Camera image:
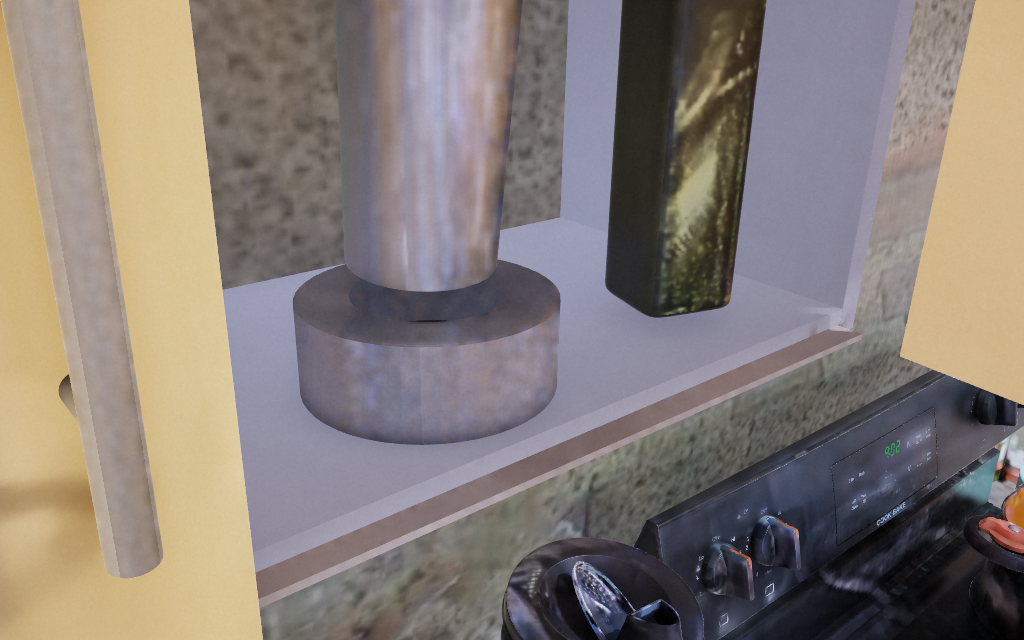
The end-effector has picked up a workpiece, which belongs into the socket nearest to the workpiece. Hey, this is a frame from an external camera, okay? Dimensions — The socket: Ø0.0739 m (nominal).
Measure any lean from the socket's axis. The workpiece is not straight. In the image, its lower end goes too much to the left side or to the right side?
left
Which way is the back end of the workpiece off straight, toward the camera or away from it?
Toward the camera, by 4°.
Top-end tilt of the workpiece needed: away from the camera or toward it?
The top end needs tilting 4° away from the camera.
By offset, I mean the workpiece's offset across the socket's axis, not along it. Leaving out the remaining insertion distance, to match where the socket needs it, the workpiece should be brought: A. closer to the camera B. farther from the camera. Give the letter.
A
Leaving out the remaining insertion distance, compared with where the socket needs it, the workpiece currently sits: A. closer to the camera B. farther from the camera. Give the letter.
B
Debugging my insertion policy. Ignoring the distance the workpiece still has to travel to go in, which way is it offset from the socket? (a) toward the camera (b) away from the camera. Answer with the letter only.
b
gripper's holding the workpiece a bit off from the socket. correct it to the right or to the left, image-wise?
to the right
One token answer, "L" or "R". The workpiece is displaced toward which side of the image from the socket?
L
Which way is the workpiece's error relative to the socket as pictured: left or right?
Left
